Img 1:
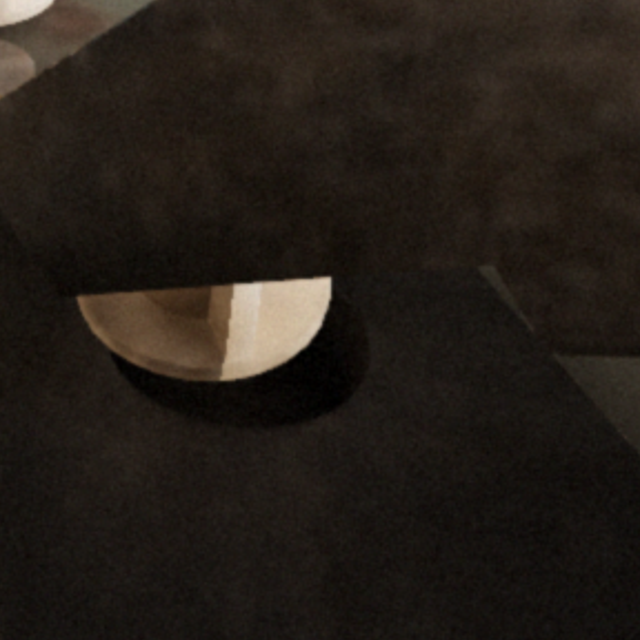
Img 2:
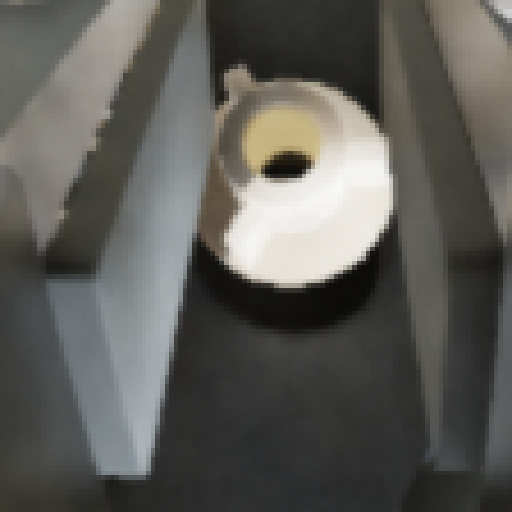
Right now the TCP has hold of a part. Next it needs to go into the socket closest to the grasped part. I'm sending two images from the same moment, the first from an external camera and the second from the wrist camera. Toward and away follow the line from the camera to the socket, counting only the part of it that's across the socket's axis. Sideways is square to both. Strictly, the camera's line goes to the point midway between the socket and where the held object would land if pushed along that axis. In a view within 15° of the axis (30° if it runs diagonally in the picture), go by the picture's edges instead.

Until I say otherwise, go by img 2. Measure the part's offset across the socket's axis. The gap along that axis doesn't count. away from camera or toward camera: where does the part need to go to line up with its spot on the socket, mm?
toward camera, 4.2 mm
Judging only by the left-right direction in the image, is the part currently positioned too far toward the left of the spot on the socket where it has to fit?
Yes
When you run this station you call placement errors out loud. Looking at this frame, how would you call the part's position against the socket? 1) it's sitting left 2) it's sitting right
1
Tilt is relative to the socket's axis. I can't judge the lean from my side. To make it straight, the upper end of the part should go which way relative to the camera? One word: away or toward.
away
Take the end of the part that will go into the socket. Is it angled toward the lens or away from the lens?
Away from the lens
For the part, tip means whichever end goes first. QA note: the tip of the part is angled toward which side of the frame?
Right
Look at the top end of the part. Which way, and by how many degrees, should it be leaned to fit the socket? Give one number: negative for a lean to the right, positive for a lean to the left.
-5°
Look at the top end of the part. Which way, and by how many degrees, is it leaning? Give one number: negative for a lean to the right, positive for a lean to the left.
+5°
